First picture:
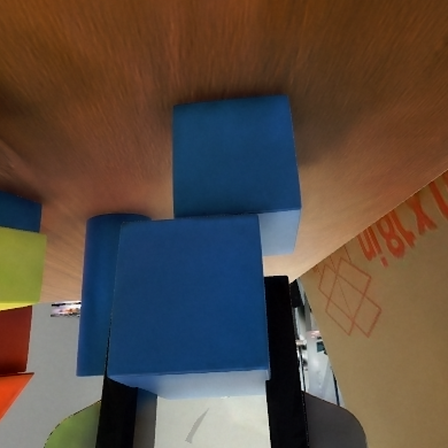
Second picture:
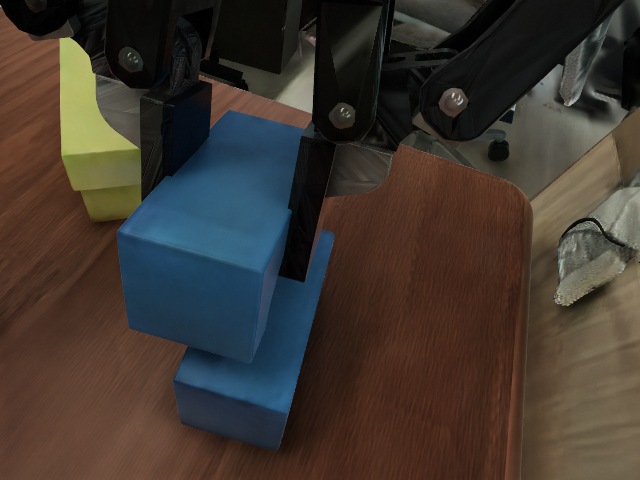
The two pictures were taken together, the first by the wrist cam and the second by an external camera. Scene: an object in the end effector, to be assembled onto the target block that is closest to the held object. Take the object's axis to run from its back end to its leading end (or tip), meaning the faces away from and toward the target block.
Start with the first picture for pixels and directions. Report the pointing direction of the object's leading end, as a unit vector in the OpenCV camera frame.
[-0.04, -0.83, 0.56]
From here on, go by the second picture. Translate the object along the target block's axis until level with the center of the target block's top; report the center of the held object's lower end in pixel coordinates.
(234, 273)
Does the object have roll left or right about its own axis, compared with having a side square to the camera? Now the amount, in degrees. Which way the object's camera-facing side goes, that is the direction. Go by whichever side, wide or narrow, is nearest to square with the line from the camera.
left, 17°
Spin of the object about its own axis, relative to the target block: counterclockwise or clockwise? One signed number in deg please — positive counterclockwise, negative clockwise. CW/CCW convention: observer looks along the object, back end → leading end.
-1
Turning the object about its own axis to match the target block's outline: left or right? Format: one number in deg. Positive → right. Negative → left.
+1
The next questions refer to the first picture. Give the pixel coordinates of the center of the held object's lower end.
(205, 260)
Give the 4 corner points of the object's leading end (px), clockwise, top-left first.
(119, 220), (259, 211), (263, 287), (170, 292)
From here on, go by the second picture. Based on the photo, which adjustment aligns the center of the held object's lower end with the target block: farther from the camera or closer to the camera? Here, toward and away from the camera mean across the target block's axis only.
closer
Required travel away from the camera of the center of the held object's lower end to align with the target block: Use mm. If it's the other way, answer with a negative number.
-7
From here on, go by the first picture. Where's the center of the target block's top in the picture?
(245, 240)
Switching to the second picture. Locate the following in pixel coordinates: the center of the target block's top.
(266, 295)
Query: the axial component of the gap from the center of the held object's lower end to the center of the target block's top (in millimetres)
5 mm
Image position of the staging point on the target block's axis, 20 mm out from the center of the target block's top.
(271, 248)
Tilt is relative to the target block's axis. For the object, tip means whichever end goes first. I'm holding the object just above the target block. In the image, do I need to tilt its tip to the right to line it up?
Yes
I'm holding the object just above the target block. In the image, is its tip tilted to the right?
No
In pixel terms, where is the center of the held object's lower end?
(235, 262)
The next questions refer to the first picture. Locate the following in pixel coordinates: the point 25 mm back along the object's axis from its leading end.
(206, 368)
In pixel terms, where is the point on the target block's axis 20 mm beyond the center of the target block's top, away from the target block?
(251, 320)
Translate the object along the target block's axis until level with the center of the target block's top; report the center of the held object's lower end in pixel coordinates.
(205, 240)
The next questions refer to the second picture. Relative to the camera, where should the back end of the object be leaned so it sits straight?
Toward the camera
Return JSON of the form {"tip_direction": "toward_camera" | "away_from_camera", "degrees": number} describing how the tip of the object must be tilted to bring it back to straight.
{"tip_direction": "away_from_camera", "degrees": 9}
